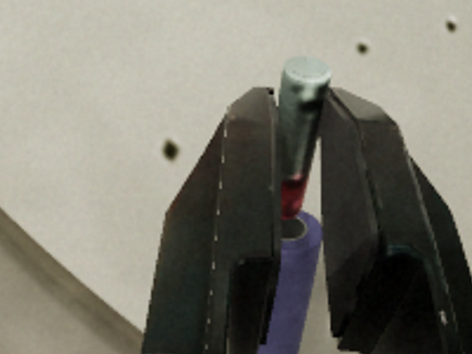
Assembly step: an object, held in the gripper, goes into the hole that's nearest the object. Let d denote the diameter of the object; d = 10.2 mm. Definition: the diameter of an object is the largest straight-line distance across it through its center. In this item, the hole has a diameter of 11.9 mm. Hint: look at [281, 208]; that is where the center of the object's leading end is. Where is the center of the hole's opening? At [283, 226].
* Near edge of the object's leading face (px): [279, 223]
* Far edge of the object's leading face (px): [283, 194]
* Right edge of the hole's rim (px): [305, 229]
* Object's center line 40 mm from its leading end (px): [304, 84]
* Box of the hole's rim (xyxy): [261, 214, 304, 239]
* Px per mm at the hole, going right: 3.7
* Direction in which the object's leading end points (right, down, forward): [-0.06, 0.77, 0.64]
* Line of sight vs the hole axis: 56 degrees
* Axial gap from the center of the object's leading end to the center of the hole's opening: 6 mm
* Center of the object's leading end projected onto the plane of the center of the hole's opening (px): [279, 226]
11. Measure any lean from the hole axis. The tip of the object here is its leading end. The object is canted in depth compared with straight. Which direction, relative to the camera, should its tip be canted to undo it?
Toward the camera
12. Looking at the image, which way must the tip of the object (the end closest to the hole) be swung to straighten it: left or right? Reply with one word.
right
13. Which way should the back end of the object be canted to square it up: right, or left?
It should be canted left.
